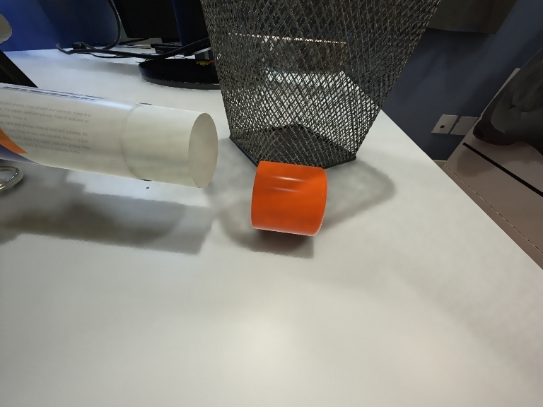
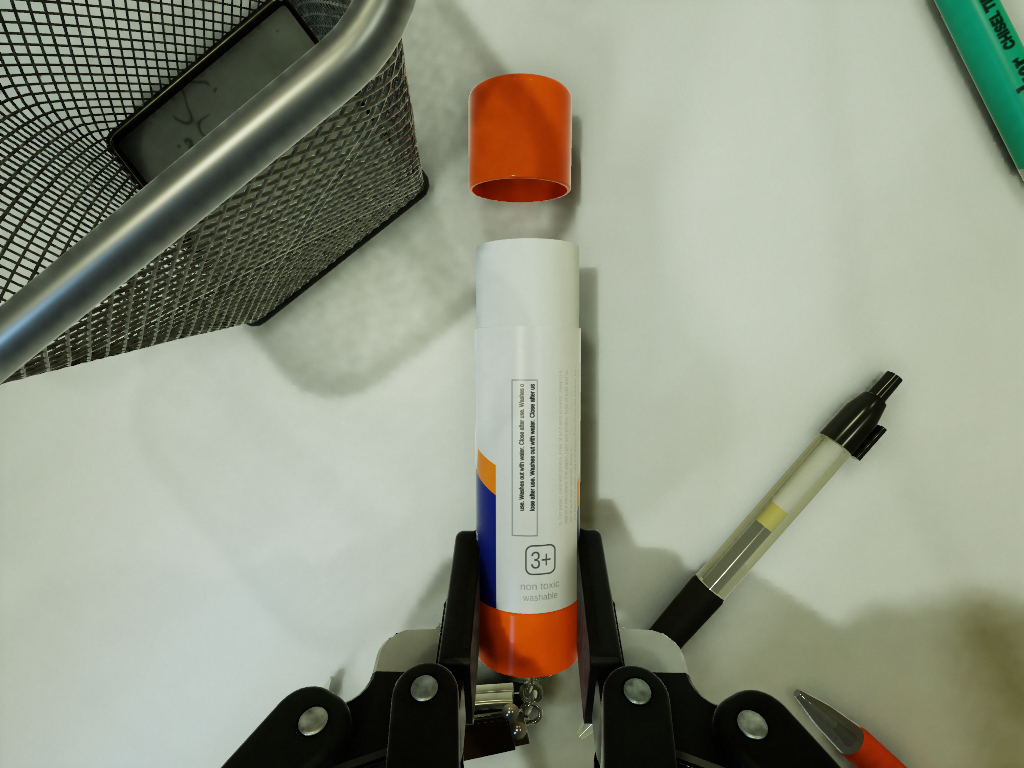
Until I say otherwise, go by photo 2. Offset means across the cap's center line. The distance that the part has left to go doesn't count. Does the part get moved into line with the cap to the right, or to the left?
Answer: left
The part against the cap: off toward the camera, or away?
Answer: toward the camera
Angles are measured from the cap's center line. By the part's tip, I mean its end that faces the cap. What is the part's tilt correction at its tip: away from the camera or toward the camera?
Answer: The tip needs 2.3° toward the camera.
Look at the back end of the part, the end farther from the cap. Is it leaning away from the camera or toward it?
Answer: Toward it
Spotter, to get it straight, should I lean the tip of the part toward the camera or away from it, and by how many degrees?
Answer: Toward the camera, 2.3°
